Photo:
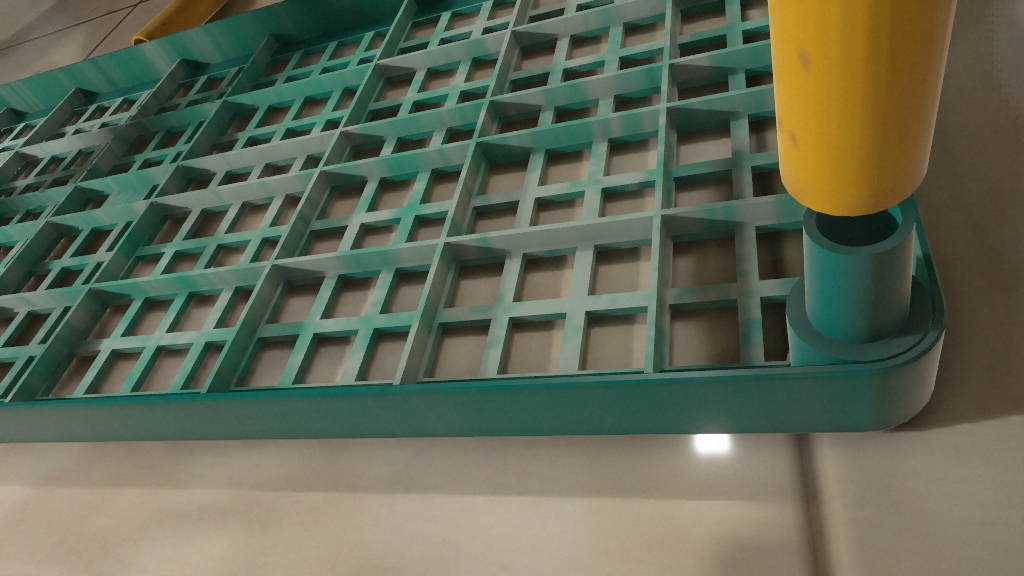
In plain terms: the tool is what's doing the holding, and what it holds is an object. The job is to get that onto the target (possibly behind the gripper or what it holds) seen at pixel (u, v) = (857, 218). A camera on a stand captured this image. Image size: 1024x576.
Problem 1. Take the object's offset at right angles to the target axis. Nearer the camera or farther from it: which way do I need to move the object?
Nearer the camera.
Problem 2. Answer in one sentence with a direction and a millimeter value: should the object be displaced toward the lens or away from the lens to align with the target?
It should be displaced 2.1 mm toward the lens.
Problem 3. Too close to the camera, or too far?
Too far.
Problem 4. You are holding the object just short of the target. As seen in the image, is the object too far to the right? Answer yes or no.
No
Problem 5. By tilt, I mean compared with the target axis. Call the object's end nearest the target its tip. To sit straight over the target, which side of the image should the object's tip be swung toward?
Right
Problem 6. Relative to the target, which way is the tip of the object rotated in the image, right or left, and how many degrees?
Left, 2 degrees
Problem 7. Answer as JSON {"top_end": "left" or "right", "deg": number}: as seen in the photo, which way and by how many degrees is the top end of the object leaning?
{"top_end": "right", "deg": 2}
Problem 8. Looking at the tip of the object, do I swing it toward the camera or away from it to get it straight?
Toward
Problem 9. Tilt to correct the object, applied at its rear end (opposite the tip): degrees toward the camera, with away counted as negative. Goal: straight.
-7°
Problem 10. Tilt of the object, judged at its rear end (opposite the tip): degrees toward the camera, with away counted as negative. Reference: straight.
7°
